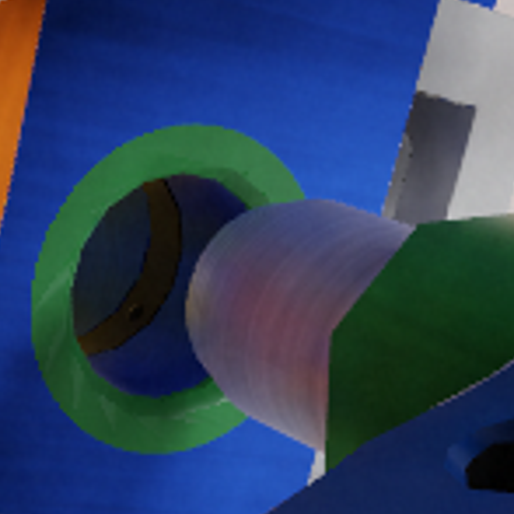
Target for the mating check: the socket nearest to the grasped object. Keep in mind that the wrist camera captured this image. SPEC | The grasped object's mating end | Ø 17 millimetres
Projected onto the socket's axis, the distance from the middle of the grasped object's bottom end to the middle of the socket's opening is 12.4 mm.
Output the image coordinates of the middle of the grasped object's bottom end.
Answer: [266, 297]
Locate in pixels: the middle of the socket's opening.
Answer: [180, 291]
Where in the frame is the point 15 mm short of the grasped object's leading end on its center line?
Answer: [385, 347]
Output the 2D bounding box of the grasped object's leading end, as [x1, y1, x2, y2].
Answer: [180, 198, 348, 394]
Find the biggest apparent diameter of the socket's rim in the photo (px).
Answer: 249
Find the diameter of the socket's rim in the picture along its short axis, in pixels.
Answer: 202
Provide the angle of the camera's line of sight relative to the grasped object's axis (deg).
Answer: 36
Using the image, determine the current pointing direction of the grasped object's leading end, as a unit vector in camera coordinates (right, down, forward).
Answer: [-0.55, -0.23, 0.80]
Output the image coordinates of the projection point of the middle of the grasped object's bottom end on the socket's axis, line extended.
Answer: [267, 329]
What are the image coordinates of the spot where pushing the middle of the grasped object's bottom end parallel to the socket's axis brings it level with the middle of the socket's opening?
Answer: [179, 261]
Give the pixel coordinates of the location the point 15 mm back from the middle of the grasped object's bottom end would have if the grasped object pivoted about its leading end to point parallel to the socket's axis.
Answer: [387, 346]
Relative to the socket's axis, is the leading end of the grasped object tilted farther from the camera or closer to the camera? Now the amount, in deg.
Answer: 1 degree farther
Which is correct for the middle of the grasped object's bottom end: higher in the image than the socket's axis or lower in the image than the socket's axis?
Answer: higher
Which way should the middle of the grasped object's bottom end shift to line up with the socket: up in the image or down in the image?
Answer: down
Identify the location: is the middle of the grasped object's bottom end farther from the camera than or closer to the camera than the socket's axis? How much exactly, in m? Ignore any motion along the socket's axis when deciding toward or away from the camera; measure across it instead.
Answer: 0.0012 m closer
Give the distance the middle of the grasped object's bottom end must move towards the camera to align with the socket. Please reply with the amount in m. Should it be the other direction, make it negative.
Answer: -0.0012
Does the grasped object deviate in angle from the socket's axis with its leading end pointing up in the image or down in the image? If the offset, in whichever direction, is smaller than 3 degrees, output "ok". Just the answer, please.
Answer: ok
